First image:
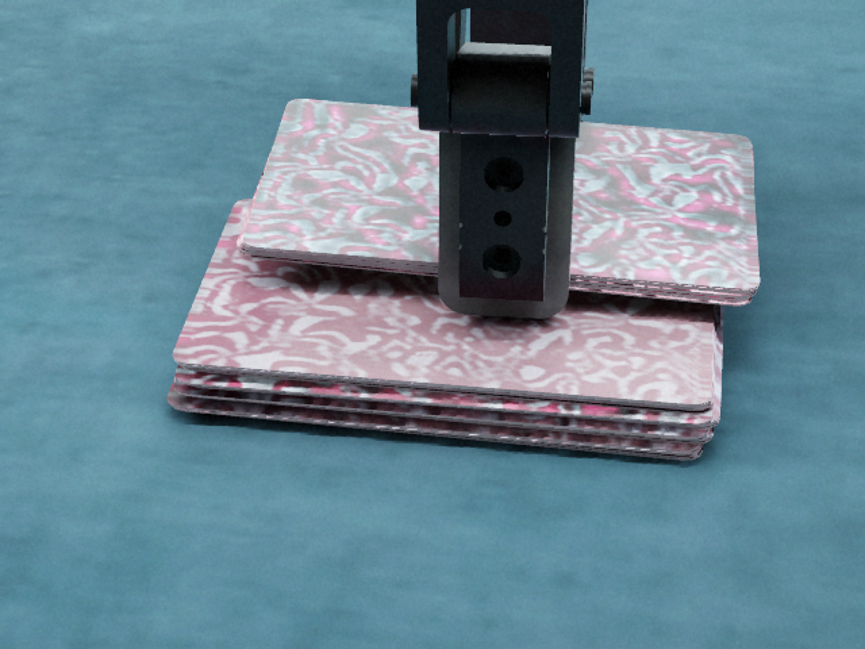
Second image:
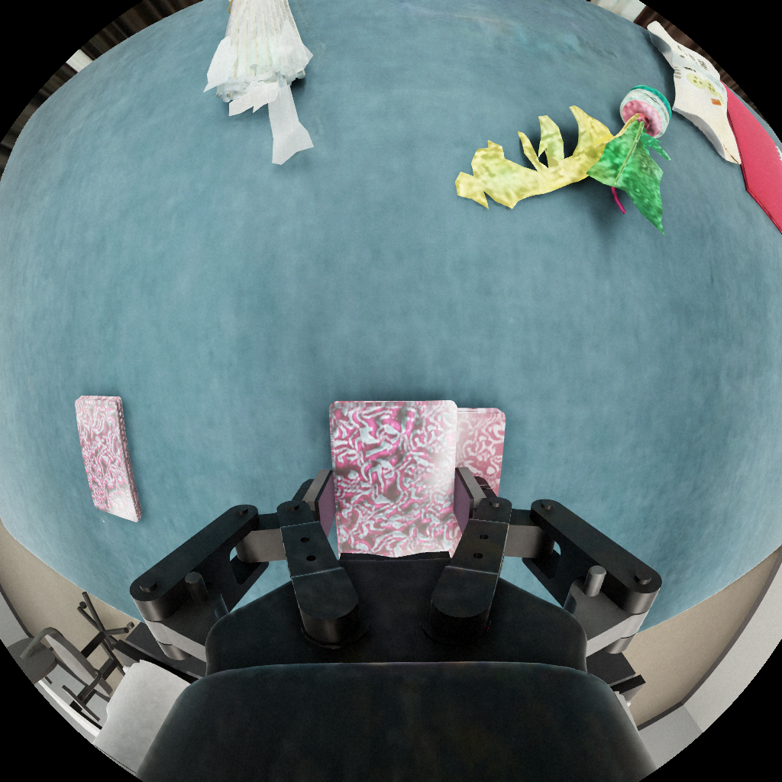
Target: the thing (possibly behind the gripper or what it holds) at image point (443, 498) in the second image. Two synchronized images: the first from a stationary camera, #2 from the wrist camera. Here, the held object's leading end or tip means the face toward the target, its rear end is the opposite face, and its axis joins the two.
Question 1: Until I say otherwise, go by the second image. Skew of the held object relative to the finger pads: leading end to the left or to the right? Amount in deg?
Unclear from this view: probably between 17° left and 21° right. A closer look or another angle would help.
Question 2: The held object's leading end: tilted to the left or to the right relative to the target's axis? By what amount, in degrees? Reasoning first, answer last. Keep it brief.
Leading end at (393, 493)
10 mm back along its center line: (393, 501)
If it were straight, that would be at (393, 502)
The difference has a component of 0.3 px to the right
At about 2.19 px/mm, that's 0.3 / 2.19 = 0.1 mm
Its rear end leans asin(0.1 / 10) = 1° that way, so its leading end points to the left
=> 1° left
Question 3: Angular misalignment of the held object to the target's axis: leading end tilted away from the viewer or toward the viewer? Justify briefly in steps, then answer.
Leading end at (393, 493)
10 mm back along its center line: (393, 501)
If it were straight, that would be at (393, 502)
The difference has a component of 0.5 px toward the viewer
At about 1.93 px/mm, that's 0.5 / 1.93 = 0.3 mm
Its rear end leans asin(0.3 / 10) = 2° that way, so its leading end points away from the viewer
=> away
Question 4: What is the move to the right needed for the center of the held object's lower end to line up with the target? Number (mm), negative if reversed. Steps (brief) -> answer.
Leading end at (393, 493), target at (443, 498)
Gap along the axis ≈ 5.2 mm
Pushed straight on, it lands at (393, 488)
Its miss has a component of 47.4 px to the left
Scale that way ≈ 1.99 px/mm
Offset = 47.4 / 1.99 = 23.8 mm
=> 23.8
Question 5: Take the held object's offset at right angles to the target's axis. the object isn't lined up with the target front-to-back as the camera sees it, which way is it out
forward, toward the camera
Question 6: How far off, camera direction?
10.0 mm too close to the camera.
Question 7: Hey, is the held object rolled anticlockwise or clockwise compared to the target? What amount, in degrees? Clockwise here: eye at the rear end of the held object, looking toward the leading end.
1° anticlockwise
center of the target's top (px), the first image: (457, 292)
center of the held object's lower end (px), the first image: (504, 201)
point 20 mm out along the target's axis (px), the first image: (460, 191)
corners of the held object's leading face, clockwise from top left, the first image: (288, 107), (750, 150), (753, 308), (232, 257)
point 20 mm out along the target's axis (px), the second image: (449, 517)
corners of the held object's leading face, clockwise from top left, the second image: (330, 401), (457, 401), (447, 565), (340, 565)
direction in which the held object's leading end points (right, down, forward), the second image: [0.01, -0.09, 1.00]
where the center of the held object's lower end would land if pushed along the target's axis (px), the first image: (504, 225)
